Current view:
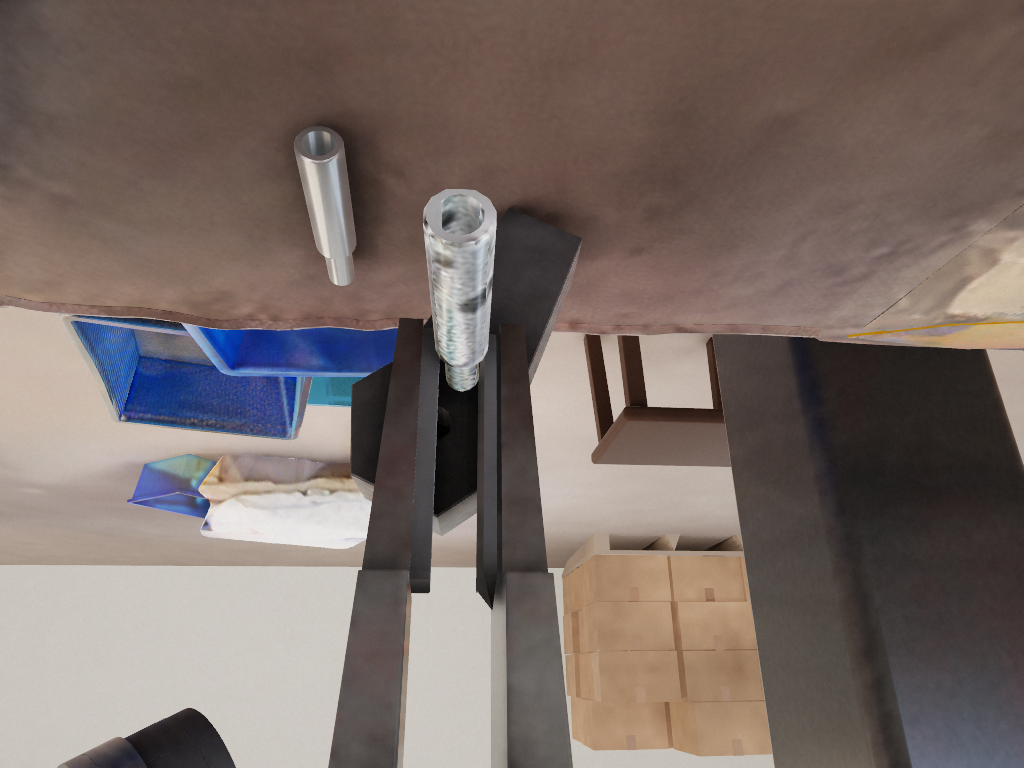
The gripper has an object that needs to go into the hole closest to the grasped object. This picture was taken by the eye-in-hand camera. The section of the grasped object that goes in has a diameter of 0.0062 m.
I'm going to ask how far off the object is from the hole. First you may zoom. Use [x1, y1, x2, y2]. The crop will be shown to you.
[330, 280, 550, 500]
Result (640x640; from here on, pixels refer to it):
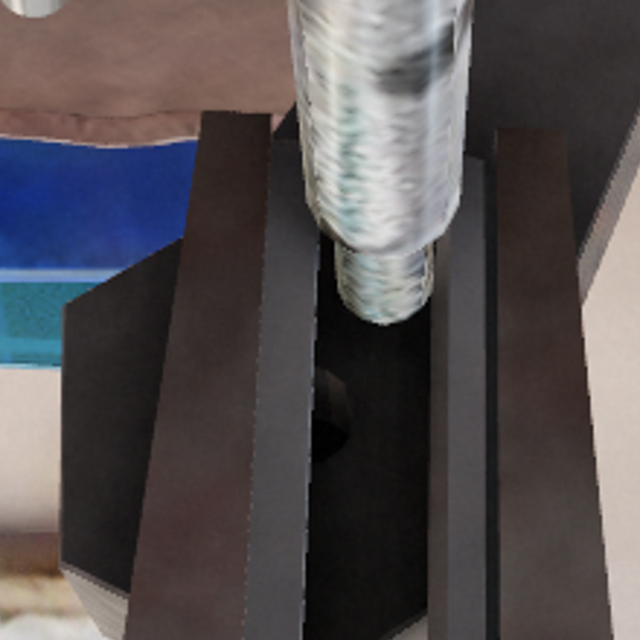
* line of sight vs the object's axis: 23°
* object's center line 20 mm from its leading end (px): x=383, y=140
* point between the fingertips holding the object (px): x=378, y=197
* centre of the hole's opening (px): x=300, y=414
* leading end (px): x=385, y=282

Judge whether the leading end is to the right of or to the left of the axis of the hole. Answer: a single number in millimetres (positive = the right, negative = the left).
6.3

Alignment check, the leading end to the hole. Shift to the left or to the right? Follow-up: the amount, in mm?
6.3 mm left

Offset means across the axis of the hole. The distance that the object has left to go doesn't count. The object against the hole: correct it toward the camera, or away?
toward the camera

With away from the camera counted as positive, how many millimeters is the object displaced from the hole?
6.8 mm

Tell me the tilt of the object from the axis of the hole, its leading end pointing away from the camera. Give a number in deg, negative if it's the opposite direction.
1
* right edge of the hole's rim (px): x=355, y=409

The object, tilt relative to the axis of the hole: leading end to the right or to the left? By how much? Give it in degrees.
1° left
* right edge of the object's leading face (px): x=432, y=278
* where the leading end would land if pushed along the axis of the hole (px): x=386, y=309

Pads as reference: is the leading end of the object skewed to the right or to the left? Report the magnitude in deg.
3° right
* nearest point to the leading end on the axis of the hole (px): x=296, y=390
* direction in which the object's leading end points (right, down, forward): [-0.06, 0.38, 0.92]
